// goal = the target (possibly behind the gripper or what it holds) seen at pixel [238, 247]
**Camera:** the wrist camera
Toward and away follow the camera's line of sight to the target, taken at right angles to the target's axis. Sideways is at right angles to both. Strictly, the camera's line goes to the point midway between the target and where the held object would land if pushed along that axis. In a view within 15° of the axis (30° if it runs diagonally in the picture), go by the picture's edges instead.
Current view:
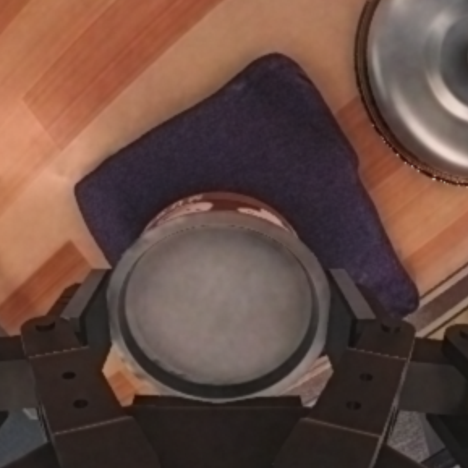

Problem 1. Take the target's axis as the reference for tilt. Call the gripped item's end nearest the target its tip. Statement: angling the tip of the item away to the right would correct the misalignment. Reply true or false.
true
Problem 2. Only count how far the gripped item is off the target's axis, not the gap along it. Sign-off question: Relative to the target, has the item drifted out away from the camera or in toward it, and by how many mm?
Out away from the camera, 9.7 mm
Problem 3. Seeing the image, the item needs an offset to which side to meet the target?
The right
